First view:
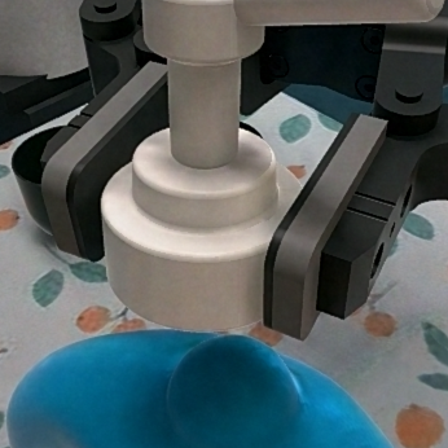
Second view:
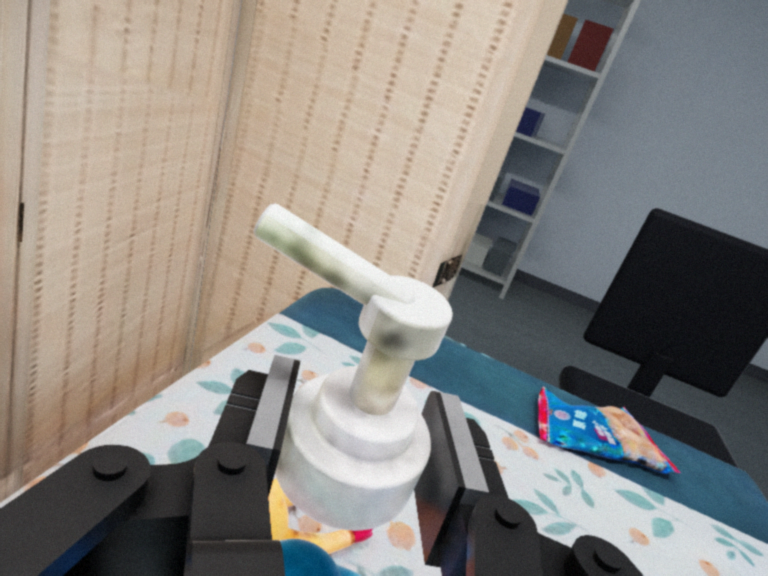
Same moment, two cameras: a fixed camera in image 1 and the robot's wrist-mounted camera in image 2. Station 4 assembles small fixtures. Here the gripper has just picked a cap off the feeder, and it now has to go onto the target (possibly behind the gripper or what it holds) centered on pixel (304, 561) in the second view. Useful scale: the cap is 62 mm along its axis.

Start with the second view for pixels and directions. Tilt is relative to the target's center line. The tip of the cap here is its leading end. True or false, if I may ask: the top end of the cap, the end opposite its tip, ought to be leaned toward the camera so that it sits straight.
False
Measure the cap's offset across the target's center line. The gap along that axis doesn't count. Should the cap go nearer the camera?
Yes
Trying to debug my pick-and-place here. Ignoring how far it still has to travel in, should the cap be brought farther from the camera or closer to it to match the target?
Closer
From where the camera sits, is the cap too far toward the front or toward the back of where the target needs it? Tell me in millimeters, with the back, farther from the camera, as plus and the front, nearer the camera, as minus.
+3.9 mm
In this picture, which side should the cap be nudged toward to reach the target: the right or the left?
It should be nudged toward the left.
